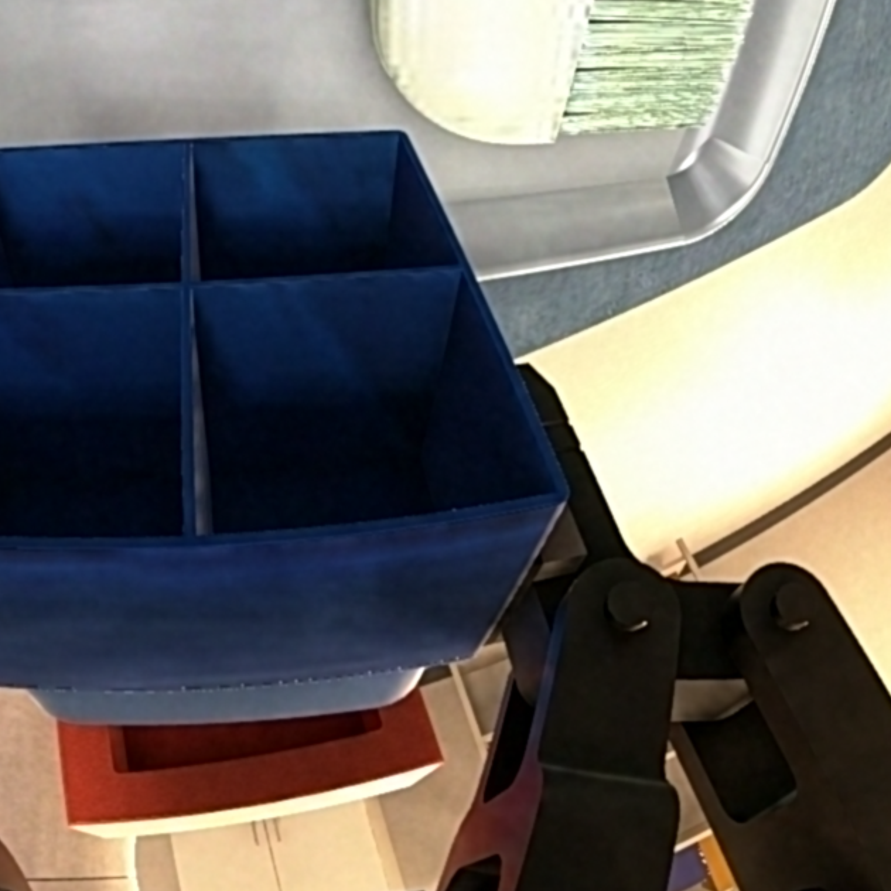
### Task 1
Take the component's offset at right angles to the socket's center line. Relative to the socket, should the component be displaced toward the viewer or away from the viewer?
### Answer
Away from the viewer
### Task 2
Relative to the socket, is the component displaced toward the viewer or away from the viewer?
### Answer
Toward the viewer
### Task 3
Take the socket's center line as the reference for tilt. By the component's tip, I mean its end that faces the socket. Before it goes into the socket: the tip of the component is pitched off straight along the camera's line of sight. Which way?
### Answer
Toward the lens
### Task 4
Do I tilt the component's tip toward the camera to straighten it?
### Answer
No.
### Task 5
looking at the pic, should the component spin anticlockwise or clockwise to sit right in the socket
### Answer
anticlockwise
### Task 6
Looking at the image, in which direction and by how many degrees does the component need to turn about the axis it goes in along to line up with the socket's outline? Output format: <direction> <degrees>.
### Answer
counterclockwise 6.5
